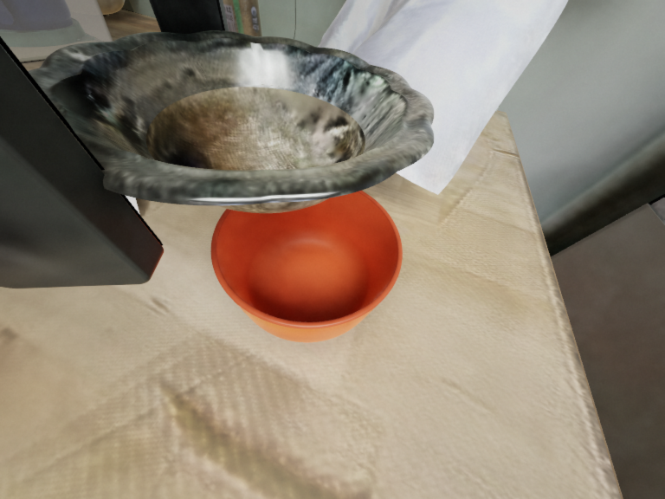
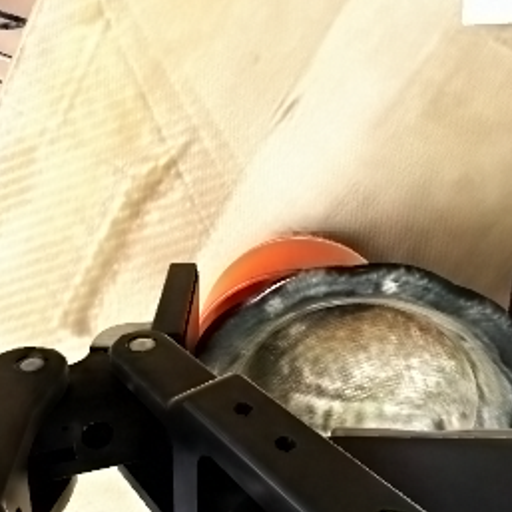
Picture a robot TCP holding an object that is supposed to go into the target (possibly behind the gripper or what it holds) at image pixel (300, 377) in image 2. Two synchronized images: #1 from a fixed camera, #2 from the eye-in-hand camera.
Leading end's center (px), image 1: [274, 175]
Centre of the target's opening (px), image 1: [312, 232]
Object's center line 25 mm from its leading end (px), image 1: [263, 93]
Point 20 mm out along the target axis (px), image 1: [314, 192]
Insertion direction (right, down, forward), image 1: [-0.11, 0.57, 0.81]
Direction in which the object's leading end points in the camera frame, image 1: [-0.12, 0.58, 0.81]
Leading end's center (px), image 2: [350, 372]
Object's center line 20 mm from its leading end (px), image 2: [357, 417]
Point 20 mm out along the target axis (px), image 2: [300, 417]
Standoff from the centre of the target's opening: 16.5 mm
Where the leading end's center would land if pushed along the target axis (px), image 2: [345, 341]
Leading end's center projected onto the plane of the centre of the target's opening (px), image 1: [278, 208]

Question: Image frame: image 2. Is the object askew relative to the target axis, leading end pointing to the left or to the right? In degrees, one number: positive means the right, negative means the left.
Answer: -0.4

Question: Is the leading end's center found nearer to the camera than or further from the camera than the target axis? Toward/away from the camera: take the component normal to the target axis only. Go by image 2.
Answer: Nearer

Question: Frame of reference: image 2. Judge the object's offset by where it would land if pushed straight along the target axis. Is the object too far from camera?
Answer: No

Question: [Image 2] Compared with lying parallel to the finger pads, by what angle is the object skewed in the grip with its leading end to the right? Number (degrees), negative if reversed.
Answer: 4.3

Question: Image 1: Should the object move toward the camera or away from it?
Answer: toward

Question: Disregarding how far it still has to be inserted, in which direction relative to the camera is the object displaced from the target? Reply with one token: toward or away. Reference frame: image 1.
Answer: away

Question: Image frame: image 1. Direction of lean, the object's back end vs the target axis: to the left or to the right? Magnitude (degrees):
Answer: Right, 0.2 deg
